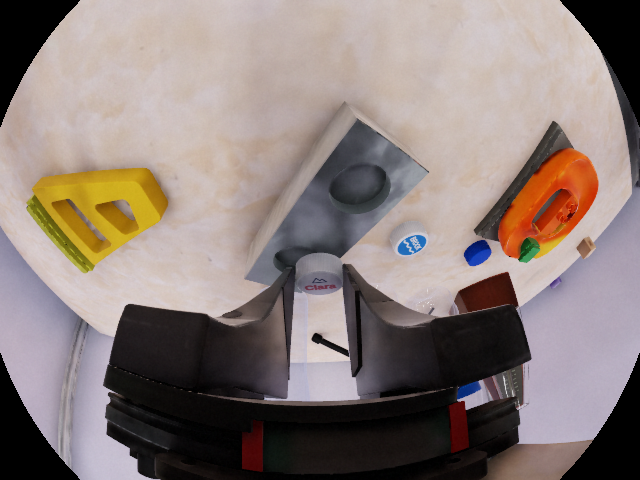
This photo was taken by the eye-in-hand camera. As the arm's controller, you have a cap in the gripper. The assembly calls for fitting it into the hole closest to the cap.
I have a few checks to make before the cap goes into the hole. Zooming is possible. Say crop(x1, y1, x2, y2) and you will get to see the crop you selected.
crop(250, 200, 390, 340)
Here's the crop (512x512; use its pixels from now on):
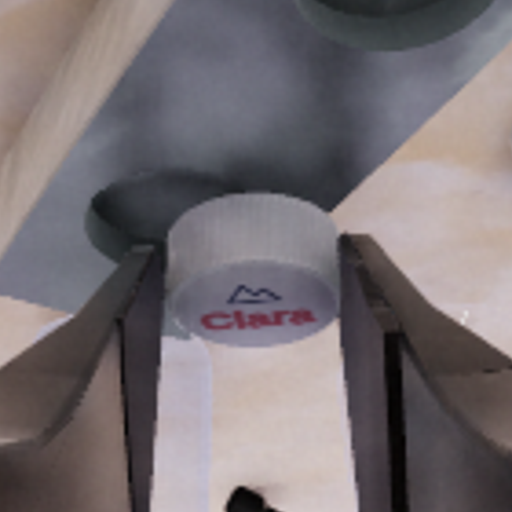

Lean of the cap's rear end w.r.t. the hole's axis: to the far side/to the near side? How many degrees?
Far side, 0.2°

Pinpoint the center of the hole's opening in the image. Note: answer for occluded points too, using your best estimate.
[172, 225]

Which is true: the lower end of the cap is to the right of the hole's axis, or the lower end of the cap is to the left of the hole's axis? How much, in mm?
Right, 14.2 mm

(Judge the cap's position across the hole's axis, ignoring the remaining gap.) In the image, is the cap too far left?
No

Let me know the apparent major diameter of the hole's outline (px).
176 px

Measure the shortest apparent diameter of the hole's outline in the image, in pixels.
104 px

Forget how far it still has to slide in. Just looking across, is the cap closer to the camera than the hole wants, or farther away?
farther away

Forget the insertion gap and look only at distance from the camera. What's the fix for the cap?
Move it toward the camera.

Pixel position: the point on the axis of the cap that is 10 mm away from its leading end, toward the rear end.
[255, 294]

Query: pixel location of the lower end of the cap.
[254, 246]

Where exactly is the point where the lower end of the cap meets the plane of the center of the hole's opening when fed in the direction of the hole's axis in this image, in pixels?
[252, 227]

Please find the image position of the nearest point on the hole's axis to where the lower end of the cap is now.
[173, 244]

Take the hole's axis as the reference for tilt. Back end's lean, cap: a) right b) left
b

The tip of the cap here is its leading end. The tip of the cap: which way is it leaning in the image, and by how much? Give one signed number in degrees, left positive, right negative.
-3.8°

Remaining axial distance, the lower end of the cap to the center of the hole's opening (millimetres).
4.1 mm
